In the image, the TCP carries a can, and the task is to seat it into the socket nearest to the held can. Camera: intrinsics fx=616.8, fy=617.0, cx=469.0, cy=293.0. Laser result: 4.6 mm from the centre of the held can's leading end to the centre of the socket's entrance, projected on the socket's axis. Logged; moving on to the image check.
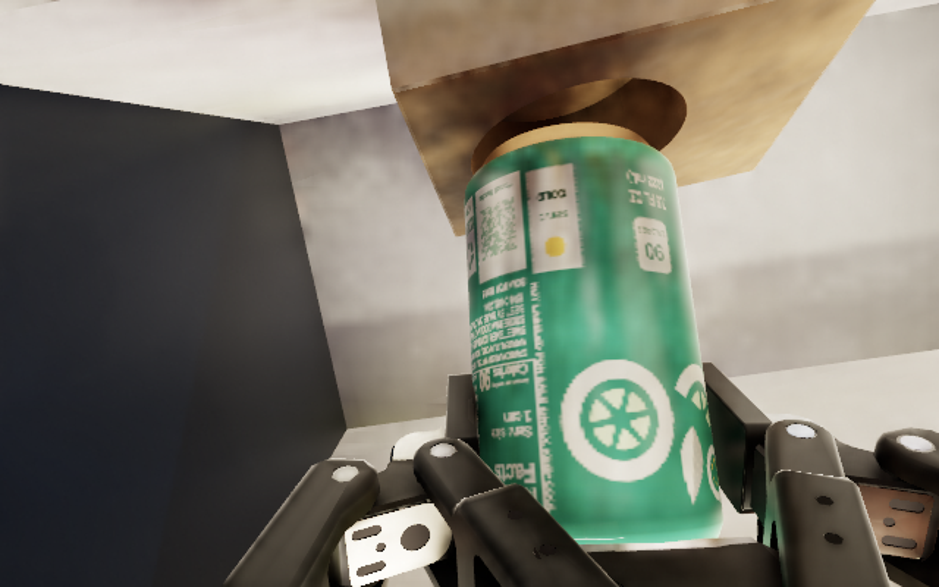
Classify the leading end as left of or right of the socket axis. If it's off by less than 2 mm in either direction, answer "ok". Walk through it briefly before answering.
Leading end at (564, 164), socket at (576, 146)
Gap along the axis ≈ 4.6 mm
Pushed straight in, it lands at (561, 149)
Its miss has a component of 16.4 px left
Scale that way ≈ 3.62 px/mm
Offset = 16.4 / 3.62 = 4.5 mm
Answer: Left
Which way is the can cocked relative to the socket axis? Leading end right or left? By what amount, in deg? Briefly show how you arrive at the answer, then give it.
Leading end at (564, 164)
50 mm back along its center line: (580, 339)
If it were straight, that would be at (608, 335)
The difference has a component of 28.1 px left
At about 3.91 px/mm, that's 28.1 / 3.91 = 7.2 mm
Its back end leans asin(7.2 / 50) = 8° that way, so its leading end points right
Answer: Right, 8°
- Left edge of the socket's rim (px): (474, 177)
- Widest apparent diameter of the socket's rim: 225 px
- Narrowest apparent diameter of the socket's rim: 100 px
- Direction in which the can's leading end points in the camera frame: [-0.04, -0.97, 0.26]
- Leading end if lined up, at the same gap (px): (580, 160)
